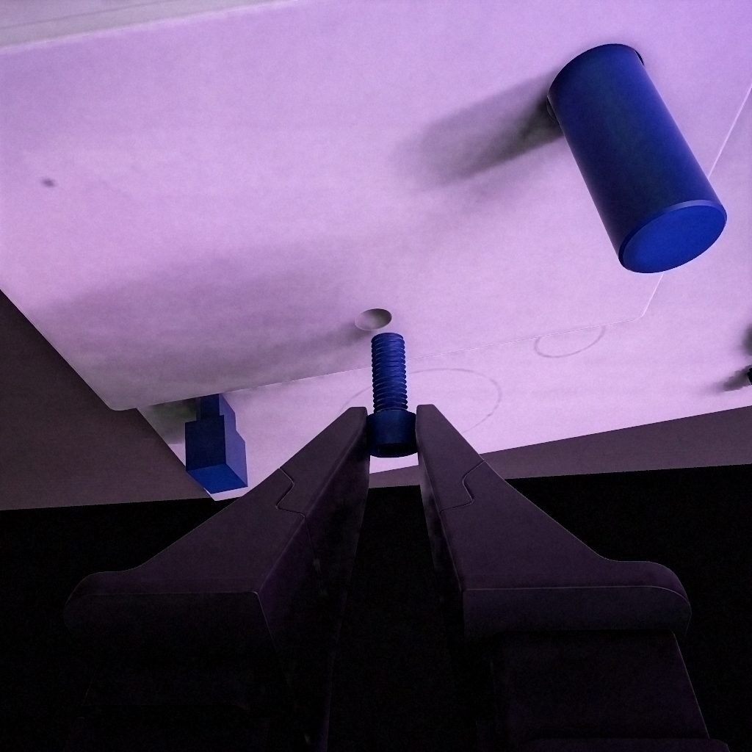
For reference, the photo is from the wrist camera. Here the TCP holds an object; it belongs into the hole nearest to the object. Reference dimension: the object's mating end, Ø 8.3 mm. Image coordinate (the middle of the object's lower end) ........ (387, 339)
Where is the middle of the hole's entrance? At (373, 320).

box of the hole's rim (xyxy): [355, 309, 391, 330]
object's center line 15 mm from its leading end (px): (391, 397)
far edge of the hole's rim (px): (375, 329)
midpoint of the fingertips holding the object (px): (397, 416)
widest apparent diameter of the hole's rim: 36 px
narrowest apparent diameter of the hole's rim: 20 px
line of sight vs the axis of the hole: 56°
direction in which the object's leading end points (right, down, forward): [-0.04, -0.93, 0.37]
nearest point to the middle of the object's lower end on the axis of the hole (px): (377, 341)
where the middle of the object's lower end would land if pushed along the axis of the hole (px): (383, 318)
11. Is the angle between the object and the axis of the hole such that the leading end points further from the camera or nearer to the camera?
nearer
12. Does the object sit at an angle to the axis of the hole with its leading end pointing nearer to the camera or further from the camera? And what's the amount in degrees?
8° nearer
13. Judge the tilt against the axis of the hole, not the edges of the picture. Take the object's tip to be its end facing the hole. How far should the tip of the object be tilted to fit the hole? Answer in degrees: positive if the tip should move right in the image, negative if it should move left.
-7°
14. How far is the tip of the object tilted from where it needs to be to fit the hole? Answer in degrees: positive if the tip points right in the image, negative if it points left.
+7°
